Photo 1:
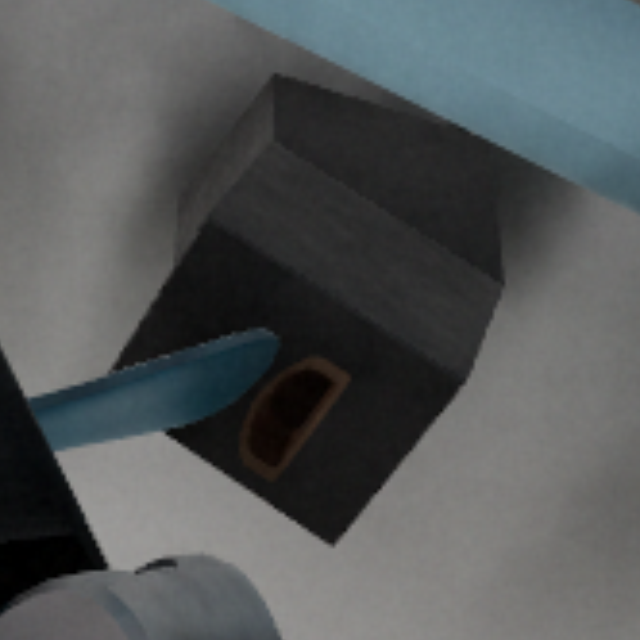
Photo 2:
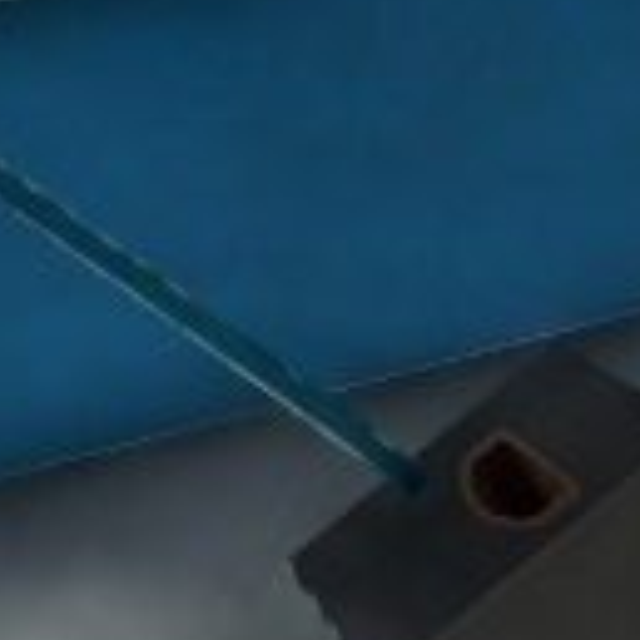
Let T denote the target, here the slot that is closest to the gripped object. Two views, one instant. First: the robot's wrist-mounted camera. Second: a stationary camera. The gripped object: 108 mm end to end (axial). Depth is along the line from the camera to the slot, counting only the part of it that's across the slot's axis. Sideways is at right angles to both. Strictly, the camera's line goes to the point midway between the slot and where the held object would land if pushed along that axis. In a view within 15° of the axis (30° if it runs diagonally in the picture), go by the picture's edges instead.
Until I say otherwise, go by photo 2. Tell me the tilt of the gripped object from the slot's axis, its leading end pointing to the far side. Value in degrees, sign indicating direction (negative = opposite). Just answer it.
-8

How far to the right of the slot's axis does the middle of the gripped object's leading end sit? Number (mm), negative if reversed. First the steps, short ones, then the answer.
Leading end at (420, 484), slot at (507, 483)
Gap along the axis ≈ 2.6 mm
Pushed straight in, it lands at (434, 503)
Its miss has a component of 70.2 px left
Scale that way ≈ 10.52 px/mm
Offset = 70.2 / 10.52 = 6.7 mm
So: -6.7

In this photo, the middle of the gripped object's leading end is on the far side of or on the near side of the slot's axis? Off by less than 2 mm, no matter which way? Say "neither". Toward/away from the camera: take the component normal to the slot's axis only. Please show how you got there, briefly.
Photo 2: leading end at (420, 484), slot at (507, 483)
Photo 1: leading end at (262, 360), slot at (284, 413)
Let g be the gap along the axis, d the offset away from photo 2's camera, and s the offset to the right in photo 2
s ≈ -6.7 mm
In photo 2 it looks 4.9 mm out along the axis: 0.87 g + 0.49 d + 0.01 s = 4.9
In photo 1 it looks -4.3 mm out along the axis: 0.51 g - 0.85 d + 0.15 s = -4.3
Solving: g = 2.6 mm, d = 5.5 mm
So: Far side

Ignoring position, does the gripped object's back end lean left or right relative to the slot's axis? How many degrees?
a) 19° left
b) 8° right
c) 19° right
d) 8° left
a
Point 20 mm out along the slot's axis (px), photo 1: (240, 489)
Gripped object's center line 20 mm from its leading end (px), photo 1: (185, 378)
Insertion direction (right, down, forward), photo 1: [0.45, -0.39, 0.81]
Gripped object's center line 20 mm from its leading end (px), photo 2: (248, 371)
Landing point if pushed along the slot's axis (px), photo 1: (267, 351)

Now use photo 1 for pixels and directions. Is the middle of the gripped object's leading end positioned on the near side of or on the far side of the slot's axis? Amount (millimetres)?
Near side, 6.4 mm
